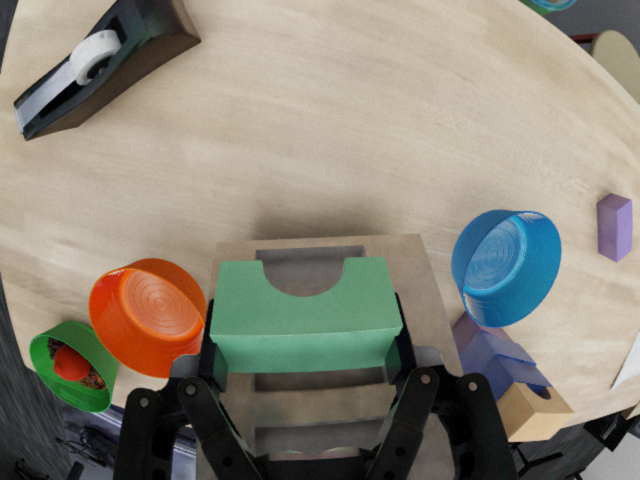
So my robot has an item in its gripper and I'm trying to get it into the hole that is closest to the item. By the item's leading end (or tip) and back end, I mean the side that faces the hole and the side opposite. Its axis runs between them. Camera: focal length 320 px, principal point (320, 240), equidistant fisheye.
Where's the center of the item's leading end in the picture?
(305, 337)
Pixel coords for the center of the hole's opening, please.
(318, 355)
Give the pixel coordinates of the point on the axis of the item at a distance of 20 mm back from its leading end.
(304, 316)
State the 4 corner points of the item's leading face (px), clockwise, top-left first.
(234, 307), (372, 301), (385, 366), (228, 373)
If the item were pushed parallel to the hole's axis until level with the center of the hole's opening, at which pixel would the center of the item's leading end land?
(306, 353)
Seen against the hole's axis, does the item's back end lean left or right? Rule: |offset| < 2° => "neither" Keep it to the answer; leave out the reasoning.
neither
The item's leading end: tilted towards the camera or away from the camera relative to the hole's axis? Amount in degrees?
5° towards
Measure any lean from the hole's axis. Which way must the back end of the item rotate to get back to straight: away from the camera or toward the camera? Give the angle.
Toward the camera, 5°
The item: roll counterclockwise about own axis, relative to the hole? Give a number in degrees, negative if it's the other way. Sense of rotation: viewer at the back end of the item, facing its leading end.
-1
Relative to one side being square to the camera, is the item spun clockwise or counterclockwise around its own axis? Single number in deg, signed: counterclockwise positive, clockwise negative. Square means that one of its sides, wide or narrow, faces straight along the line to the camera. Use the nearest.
0
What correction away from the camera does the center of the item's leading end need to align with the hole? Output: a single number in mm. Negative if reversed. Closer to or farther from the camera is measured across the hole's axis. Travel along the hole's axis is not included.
-0.9
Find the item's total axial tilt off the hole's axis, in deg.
5
